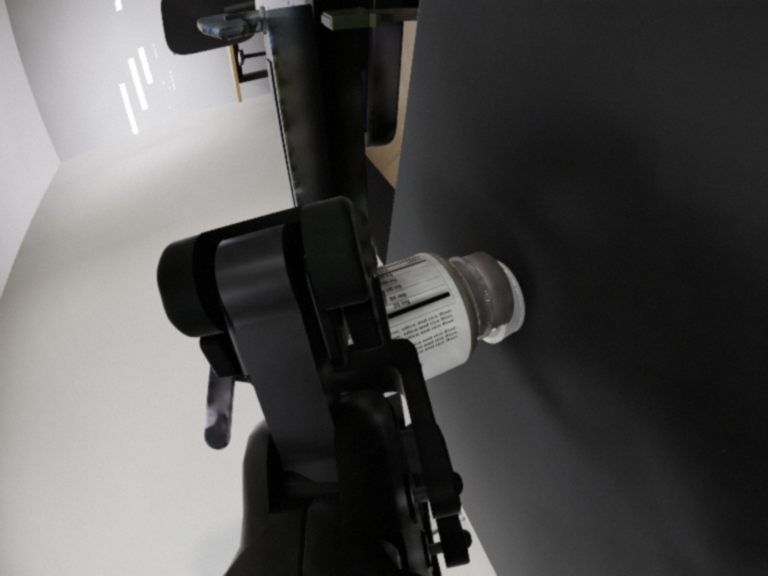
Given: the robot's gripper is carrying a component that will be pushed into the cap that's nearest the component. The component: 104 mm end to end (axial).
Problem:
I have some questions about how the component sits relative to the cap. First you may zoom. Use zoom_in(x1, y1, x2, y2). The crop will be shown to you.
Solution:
zoom_in(350, 200, 560, 410)
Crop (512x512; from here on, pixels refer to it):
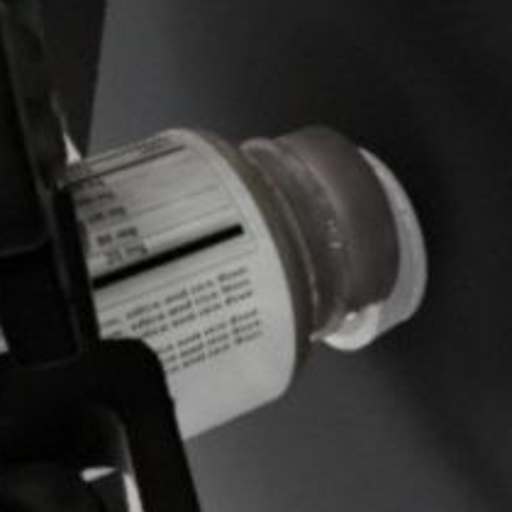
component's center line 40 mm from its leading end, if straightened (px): [144, 289]
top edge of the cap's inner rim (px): [286, 171]
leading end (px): [338, 217]
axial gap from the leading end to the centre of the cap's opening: 2.4 mm

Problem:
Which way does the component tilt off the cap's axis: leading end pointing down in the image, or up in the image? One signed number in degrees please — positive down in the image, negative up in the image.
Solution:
-1
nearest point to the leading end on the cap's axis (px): [307, 258]
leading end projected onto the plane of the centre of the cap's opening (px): [349, 214]
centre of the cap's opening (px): [317, 254]
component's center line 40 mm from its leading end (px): [146, 293]
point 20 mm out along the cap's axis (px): [232, 286]

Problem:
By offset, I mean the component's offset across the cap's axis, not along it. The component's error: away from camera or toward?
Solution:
Toward the camera.

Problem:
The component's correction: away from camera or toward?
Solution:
Away from the camera.
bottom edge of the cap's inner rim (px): [347, 336]
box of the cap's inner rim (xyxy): [270, 170, 370, 336]
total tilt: 1 deg
